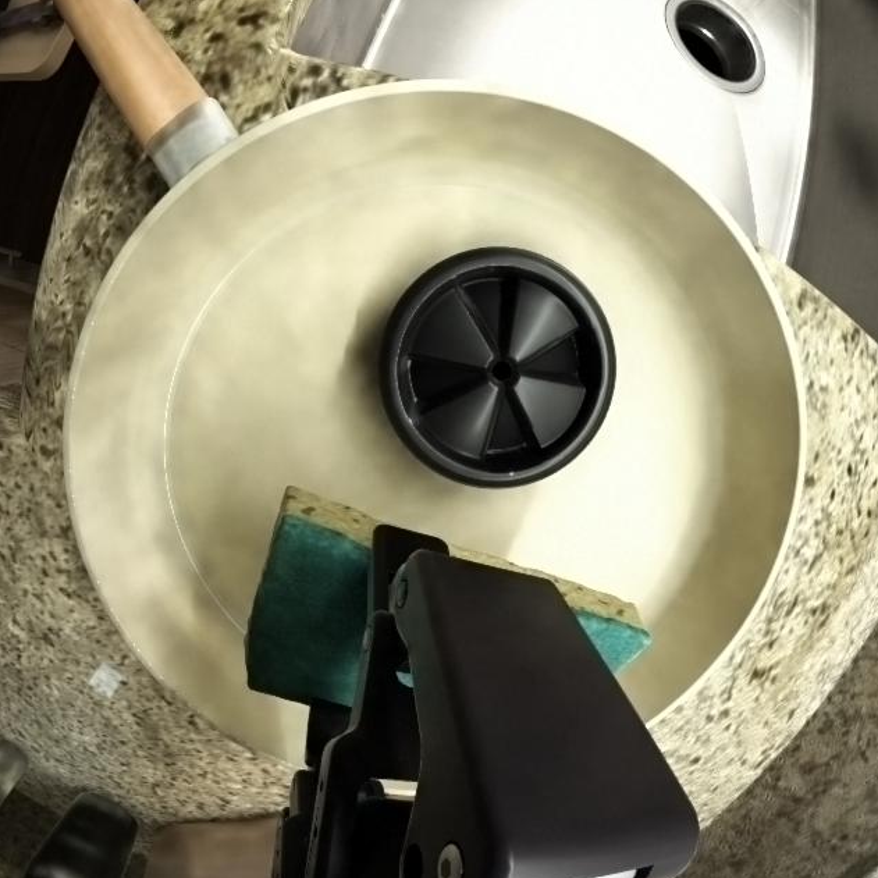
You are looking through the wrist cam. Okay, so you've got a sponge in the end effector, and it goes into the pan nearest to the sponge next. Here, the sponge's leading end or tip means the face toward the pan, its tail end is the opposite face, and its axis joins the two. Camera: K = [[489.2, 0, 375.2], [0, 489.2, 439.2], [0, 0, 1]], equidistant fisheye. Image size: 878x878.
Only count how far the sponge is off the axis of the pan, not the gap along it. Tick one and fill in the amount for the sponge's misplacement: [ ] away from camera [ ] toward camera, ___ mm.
Away from camera, 26.5 mm

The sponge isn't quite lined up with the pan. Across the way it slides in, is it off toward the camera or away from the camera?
away

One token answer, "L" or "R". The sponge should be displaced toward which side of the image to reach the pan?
R

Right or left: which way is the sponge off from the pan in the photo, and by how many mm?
Left, 9.5 mm

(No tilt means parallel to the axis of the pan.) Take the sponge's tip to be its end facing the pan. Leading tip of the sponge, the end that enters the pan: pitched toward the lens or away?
Toward the lens

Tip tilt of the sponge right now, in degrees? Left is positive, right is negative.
-4.8°

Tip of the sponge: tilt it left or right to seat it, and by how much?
Left by 4.8°

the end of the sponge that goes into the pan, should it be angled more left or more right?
left
